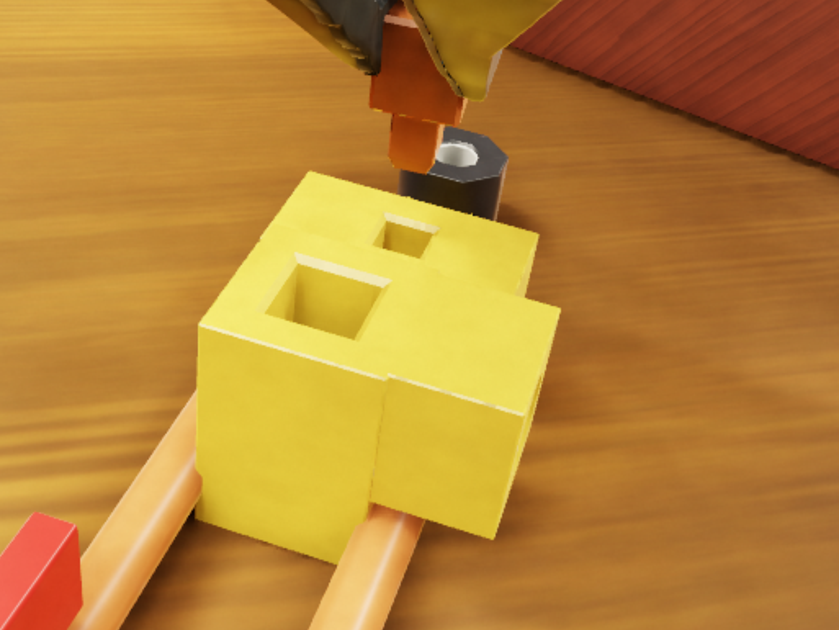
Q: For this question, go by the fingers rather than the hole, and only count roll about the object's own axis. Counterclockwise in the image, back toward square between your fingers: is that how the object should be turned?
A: No
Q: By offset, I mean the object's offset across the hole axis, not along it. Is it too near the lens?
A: No
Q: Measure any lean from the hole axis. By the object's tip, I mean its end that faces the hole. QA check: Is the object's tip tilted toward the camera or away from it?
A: The tip is tilted 2.8° away from the camera.
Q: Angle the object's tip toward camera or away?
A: toward
